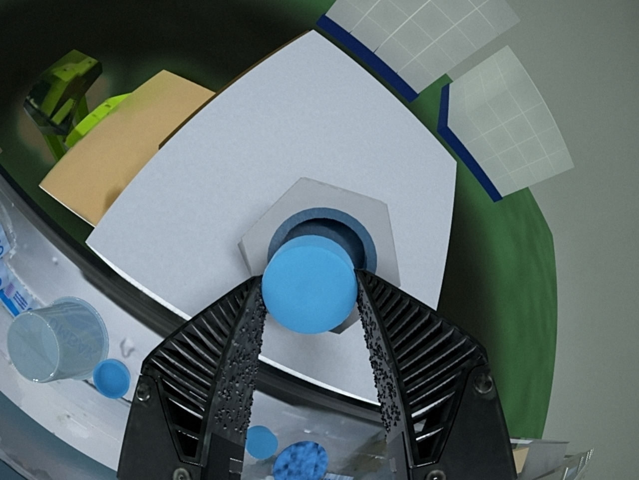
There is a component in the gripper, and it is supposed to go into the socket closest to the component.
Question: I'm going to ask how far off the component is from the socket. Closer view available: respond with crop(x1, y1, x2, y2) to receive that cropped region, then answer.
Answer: crop(250, 160, 450, 360)
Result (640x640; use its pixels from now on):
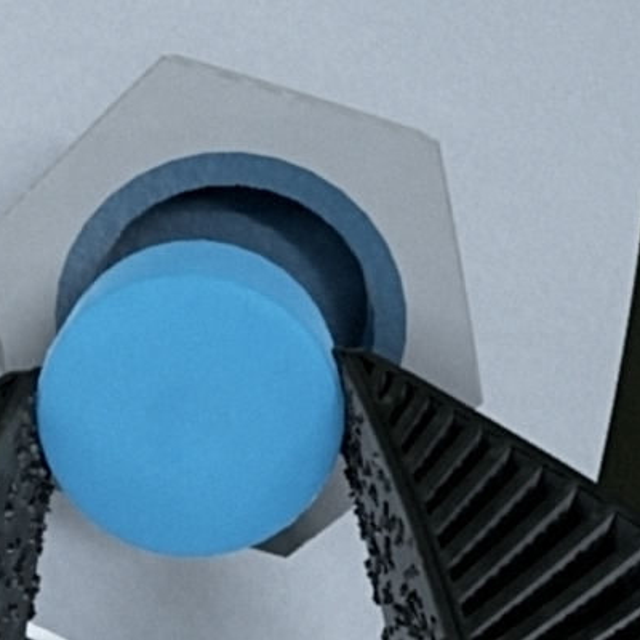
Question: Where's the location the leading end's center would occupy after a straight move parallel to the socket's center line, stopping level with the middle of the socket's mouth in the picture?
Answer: (204, 344)
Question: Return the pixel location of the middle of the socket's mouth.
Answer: (229, 329)
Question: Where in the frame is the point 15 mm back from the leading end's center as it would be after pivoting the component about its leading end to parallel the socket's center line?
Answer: (183, 431)
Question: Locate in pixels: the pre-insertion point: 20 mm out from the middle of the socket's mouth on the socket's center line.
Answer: (220, 385)
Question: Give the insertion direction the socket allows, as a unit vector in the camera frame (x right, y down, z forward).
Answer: [0.06, -0.23, 0.97]
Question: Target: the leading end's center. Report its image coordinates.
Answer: (196, 379)
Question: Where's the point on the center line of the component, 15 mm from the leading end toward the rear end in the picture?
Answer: (188, 422)
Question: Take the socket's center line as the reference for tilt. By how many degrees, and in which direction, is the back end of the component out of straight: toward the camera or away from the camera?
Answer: 4°, toward the camera
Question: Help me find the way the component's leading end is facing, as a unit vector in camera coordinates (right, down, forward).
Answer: [0.03, -0.16, 0.99]
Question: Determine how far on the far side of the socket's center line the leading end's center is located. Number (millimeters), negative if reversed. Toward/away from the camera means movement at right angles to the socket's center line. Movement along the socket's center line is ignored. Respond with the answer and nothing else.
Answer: +3
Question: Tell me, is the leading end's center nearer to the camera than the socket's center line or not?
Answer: no
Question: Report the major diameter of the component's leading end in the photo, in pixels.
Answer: 277 px
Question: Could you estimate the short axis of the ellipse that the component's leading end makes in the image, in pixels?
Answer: 262 px
